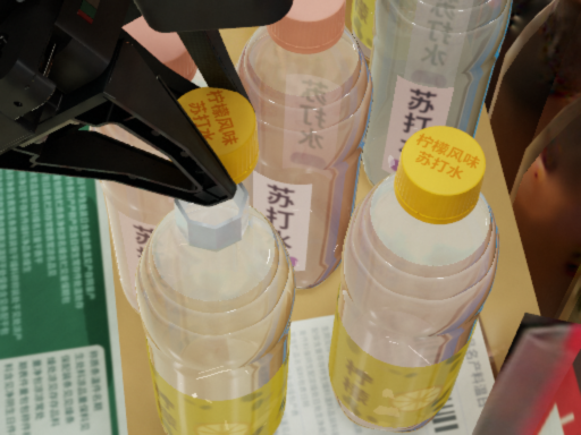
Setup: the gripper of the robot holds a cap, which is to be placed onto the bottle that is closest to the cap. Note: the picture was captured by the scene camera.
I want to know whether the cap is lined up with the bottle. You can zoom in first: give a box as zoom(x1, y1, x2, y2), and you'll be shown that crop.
zoom(110, 80, 300, 270)
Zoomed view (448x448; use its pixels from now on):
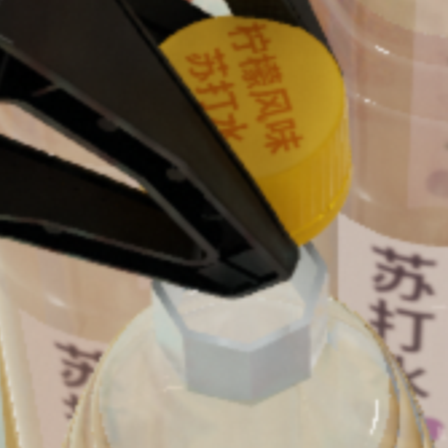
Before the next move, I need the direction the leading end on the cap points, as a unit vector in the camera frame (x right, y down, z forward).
[-0.01, 0.53, 0.85]
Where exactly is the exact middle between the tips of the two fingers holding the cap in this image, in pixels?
x=285, y=172
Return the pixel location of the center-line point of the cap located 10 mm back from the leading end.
x=242, y=130
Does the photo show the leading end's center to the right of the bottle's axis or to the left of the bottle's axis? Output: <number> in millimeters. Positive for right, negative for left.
2
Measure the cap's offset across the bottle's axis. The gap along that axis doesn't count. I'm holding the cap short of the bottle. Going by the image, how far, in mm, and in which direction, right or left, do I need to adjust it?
2 mm, left
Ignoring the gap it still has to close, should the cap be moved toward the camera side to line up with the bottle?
Yes
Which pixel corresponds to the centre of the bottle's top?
x=239, y=276
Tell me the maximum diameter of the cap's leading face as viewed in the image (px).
214
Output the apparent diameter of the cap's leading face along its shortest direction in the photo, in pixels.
174
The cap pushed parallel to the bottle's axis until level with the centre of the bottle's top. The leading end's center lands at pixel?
x=246, y=191
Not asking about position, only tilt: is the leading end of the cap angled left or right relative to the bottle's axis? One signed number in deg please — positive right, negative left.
1
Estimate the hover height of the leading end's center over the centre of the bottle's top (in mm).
5
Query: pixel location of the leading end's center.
x=245, y=171
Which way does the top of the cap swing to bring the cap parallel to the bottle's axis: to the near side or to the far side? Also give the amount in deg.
1° to the near side
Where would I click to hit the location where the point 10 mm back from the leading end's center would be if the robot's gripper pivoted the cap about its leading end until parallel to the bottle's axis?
x=244, y=131
